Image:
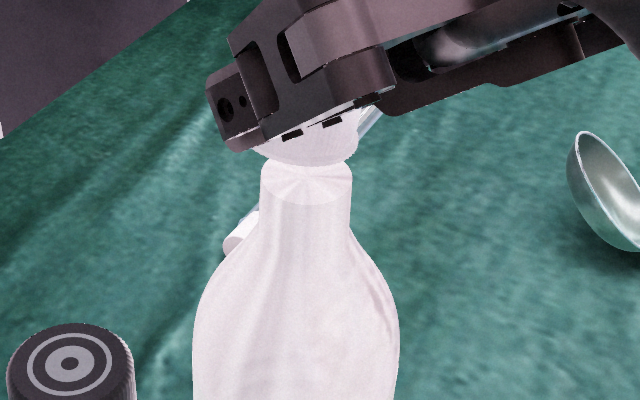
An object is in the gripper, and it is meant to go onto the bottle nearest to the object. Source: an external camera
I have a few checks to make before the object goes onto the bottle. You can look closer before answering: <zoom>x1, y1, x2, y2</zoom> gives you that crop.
<zoom>230, 50, 410, 230</zoom>
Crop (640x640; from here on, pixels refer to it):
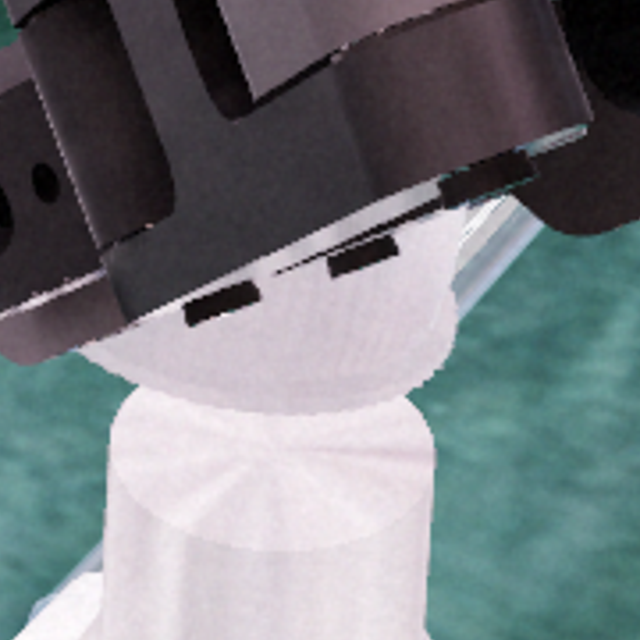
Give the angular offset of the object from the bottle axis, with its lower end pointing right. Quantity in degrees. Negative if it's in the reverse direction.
-7
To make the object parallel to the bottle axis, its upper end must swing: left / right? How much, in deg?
7 degrees left
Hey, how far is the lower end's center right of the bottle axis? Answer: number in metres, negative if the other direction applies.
-0.0032
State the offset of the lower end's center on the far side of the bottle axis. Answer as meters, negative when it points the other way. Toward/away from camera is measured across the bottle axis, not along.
0.0042
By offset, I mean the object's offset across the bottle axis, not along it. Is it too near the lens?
No
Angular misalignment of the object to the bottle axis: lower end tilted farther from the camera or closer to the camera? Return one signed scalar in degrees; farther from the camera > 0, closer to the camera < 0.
-5
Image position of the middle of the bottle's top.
(272, 445)
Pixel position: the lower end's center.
(238, 293)
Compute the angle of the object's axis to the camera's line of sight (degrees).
60
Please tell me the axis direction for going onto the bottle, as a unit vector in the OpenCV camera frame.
[-0.05, 0.78, 0.63]
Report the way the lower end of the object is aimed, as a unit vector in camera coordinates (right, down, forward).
[-0.18, 0.81, 0.56]
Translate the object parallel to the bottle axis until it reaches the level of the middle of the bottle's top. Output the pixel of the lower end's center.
(233, 411)
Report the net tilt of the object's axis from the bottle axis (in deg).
9
